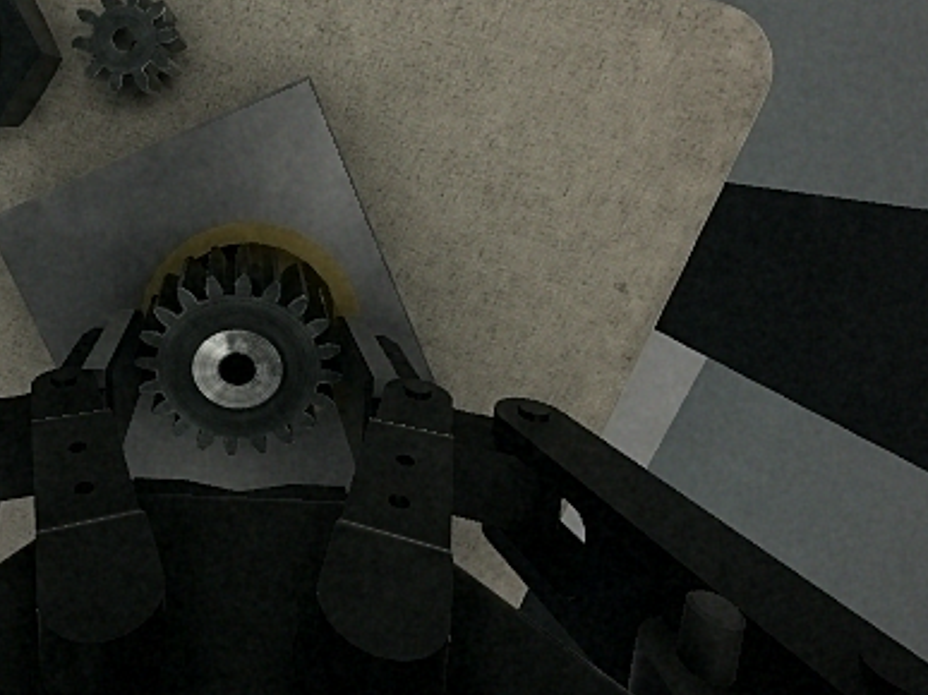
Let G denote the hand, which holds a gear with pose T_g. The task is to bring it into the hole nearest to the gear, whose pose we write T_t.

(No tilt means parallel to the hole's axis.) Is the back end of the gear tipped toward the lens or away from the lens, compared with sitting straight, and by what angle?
Away from the lens, 8.2°
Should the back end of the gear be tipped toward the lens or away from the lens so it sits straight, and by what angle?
Toward the lens, 8.2°
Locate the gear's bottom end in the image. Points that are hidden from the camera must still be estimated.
[238, 328]
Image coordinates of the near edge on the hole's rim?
[250, 242]
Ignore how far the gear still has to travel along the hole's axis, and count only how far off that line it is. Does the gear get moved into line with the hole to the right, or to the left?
right
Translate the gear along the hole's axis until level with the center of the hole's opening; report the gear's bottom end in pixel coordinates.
[238, 323]
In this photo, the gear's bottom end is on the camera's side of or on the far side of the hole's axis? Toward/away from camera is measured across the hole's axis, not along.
camera's side
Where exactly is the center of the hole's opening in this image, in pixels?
[249, 330]
